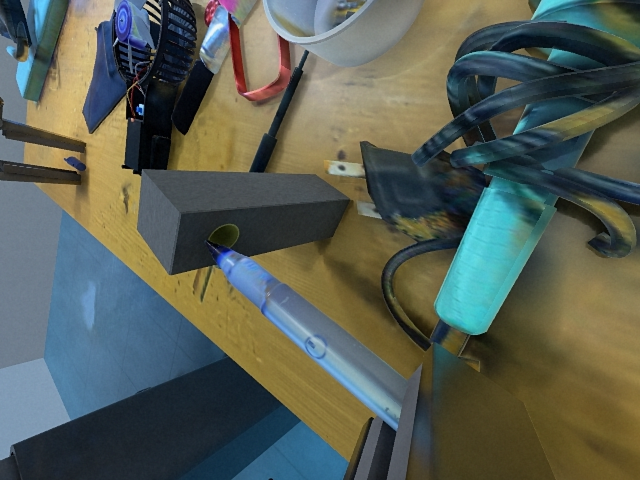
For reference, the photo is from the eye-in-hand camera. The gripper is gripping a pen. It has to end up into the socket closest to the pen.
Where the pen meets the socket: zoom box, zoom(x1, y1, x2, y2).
zoom(110, 180, 250, 320)
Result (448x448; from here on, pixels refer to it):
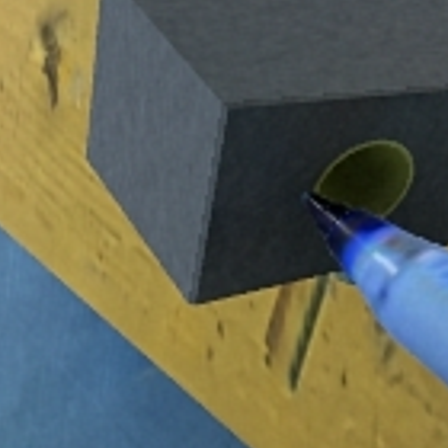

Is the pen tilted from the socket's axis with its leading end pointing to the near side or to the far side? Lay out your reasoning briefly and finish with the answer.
If it were straight, the pen would be seen about 48° from end-on
It's seen about 55° from end-on
Its tail end leans 55 - 48 = 7° to the far side, so its leading end points to the near side
So: Near side

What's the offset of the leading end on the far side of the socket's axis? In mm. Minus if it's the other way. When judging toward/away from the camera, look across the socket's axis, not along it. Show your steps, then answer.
Leading end at (304, 194), socket at (364, 187)
Gap along the axis ≈ 0.1 mm
Pushed straight in, it lands at (303, 193)
Its miss has a component of 33.2 px to the near side
Scale that way ≈ 7.05 px/mm
Offset = 33.2 / 7.05 = 4.7 mm
So: -4.7

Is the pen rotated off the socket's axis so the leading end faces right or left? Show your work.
Leading end at (304, 194)
10 mm back along its center line: (377, 254)
If it were straight, that would be at (360, 258)
The difference has a component of 14.4 px right
At about 11.63 px/mm, that's 14.4 / 11.63 = 1.2 mm
Its tail end leans asin(1.2 / 10) = 7° that way, so its leading end points left
So: Left

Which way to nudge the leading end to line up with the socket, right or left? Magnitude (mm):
4.6 mm right

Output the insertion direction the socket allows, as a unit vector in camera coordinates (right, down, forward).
[-0.68, -0.57, 0.46]
